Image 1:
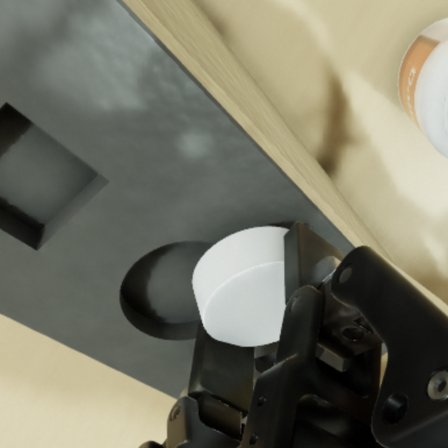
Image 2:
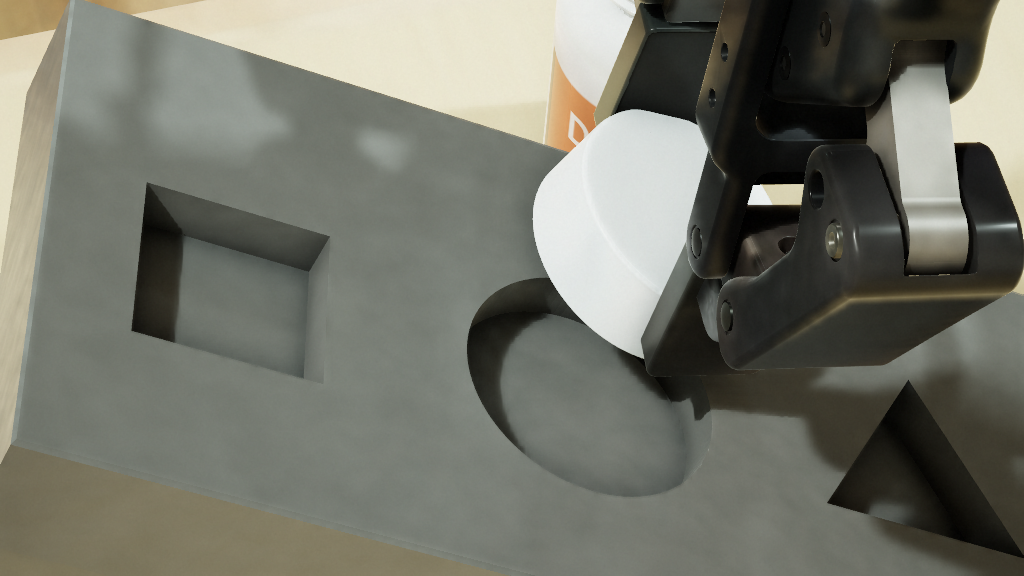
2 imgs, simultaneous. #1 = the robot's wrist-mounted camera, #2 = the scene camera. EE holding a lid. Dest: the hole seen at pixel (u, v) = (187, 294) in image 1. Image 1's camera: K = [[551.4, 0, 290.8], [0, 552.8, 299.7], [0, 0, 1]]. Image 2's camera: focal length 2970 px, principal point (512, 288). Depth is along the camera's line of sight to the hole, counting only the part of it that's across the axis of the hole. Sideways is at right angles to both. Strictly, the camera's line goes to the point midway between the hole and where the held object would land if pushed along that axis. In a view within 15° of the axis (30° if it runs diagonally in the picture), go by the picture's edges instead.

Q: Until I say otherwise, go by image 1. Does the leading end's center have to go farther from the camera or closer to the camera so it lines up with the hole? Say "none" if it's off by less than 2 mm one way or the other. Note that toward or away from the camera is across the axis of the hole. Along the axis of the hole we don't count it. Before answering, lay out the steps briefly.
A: Image 1: leading end at (254, 272), hole at (187, 294)
Image 2: leading end at (634, 259), hole at (591, 384)
Let g be the gap along the axis, d the offset away from image 1's camera, and s the offset to the right in image 1
s ≈ 25.4 mm
In image 1 it looks -2.4 mm out along the axis: 0.66 g + 0.75 d - 0.07 s = -2.4
In image 2 it looks -6.9 mm across the axis (right is positive): 1.0 d + 0.03 s = -6.9
Solving: g = 7.8 mm, d = -7.7 mm
So: Farther
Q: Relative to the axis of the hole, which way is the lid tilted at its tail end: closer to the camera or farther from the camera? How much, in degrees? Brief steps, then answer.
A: Leading end at (254, 272)
10 mm back along its center line: (261, 293)
If it were straight, that would be at (260, 290)
The difference has a component of 3.2 px farther from the camera
At about 2.13 px/mm, that's 3.2 / 2.13 = 1.5 mm
Its tail end leans asin(1.5 / 10) = 9° that way, so its leading end points closer to the camera
So: 9° farther
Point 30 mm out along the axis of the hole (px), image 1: (200, 352)
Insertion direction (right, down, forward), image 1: [-0.28, -0.65, 0.70]
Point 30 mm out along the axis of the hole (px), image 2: (666, 280)
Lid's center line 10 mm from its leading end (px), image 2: (665, 230)
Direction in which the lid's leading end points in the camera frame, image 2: [-0.53, 0.51, 0.68]
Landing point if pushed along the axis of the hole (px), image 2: (616, 284)
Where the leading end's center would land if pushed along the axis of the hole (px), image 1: (249, 259)
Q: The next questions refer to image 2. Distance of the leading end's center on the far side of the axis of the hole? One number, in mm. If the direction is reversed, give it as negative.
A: 25.6
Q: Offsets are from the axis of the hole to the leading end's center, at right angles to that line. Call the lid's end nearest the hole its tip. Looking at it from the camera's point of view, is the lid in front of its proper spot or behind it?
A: behind
